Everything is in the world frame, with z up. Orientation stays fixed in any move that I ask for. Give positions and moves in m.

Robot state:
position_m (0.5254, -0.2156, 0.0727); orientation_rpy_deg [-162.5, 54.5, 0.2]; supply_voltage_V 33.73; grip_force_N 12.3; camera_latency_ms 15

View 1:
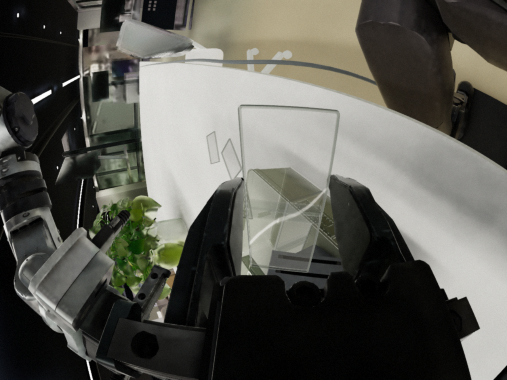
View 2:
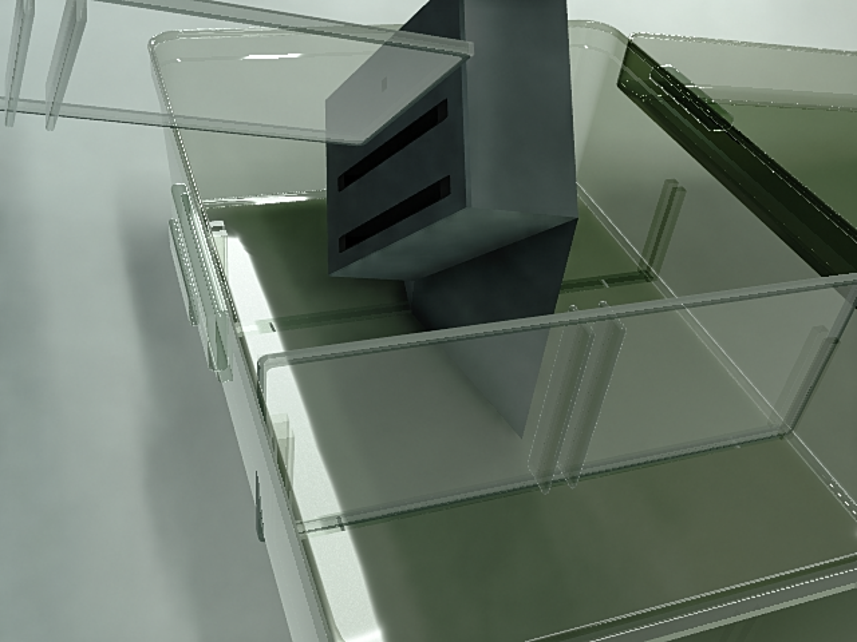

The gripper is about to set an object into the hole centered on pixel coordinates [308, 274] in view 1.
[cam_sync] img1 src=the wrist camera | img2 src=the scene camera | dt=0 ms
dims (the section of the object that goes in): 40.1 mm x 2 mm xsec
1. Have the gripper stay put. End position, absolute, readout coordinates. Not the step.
(0.5254, -0.2156, 0.0727)
